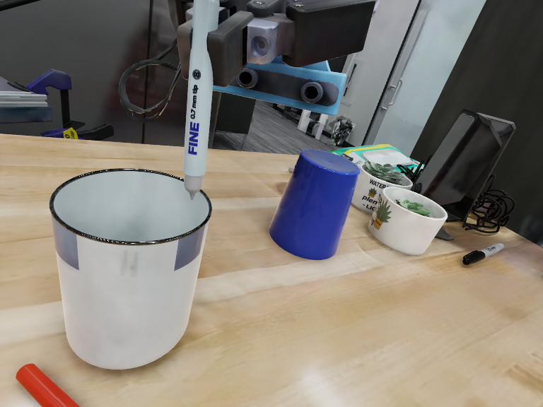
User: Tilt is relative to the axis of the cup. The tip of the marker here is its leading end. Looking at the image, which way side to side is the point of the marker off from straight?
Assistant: Right
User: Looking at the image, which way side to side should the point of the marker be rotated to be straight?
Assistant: Left
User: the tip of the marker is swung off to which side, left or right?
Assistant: right
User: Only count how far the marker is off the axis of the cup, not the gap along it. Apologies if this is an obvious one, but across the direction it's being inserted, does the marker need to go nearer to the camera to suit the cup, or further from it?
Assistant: further
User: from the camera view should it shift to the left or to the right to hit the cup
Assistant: to the left
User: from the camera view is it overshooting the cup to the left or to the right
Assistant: to the right
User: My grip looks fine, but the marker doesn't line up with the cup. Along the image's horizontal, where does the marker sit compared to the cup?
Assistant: To the right of it.
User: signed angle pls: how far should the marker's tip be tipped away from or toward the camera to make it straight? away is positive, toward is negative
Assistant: +4.4°
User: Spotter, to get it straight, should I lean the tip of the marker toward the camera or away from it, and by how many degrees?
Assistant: Away from the camera, 4.4°
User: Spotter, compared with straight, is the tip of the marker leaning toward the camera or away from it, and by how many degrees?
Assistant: Toward the camera, 4.4°
